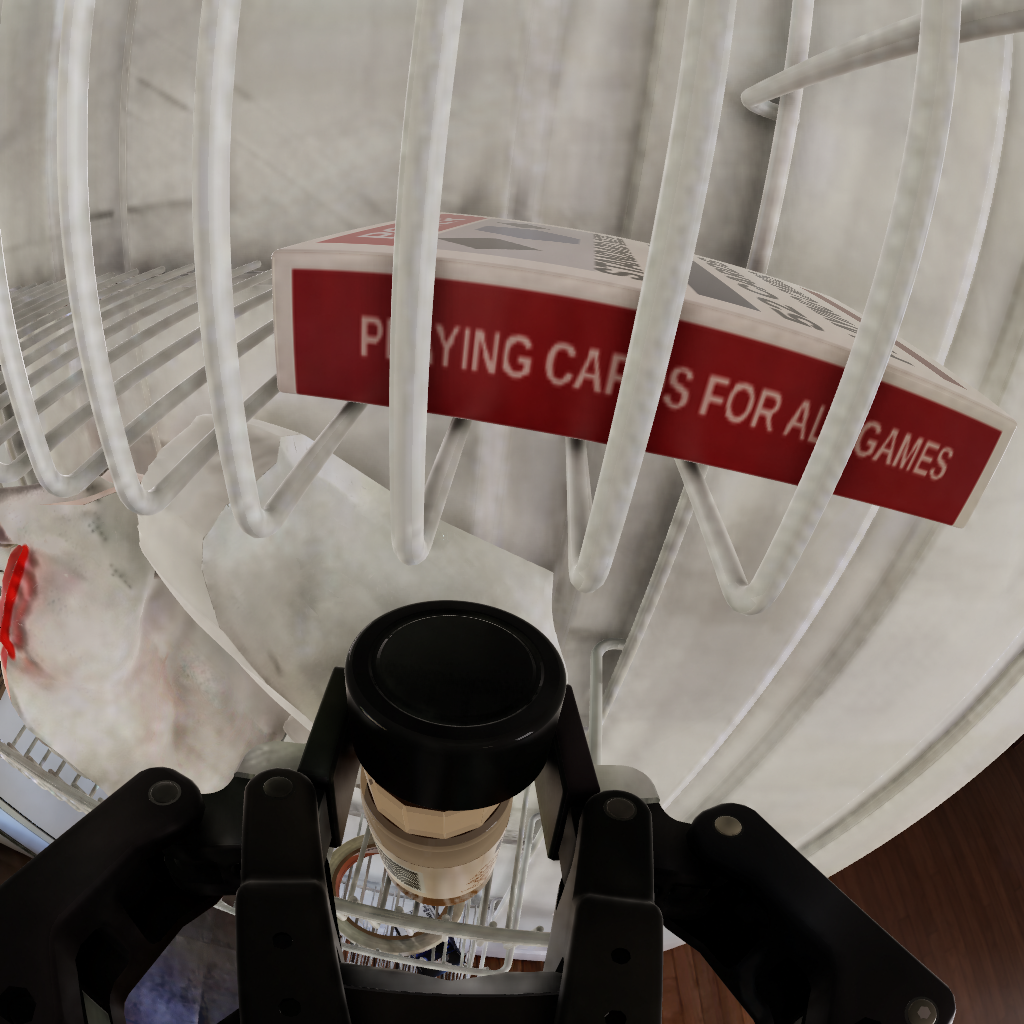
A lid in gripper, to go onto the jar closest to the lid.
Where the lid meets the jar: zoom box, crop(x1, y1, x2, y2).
crop(290, 620, 610, 940)
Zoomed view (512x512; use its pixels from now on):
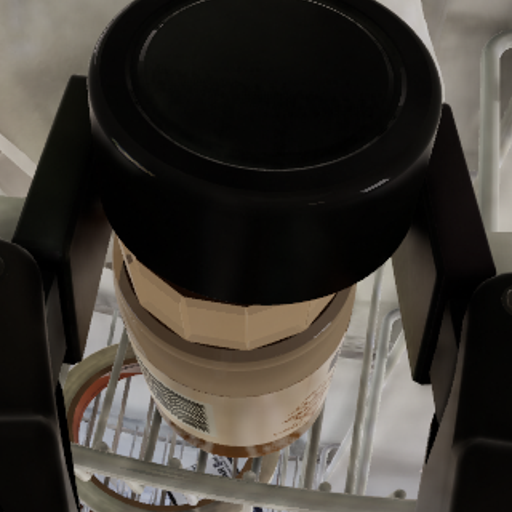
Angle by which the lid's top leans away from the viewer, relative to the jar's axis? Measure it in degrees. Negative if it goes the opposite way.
10
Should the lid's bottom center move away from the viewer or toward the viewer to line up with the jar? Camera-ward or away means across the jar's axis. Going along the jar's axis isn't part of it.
away
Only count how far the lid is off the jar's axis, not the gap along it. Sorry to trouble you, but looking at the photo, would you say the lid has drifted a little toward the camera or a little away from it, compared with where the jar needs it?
toward
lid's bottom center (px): [258, 173]
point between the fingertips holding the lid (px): [258, 141]
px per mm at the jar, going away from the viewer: 5.5
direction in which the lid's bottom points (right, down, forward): [-0.12, 0.90, 0.41]
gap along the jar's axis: 15.9 mm
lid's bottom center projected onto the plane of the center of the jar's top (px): [255, 225]
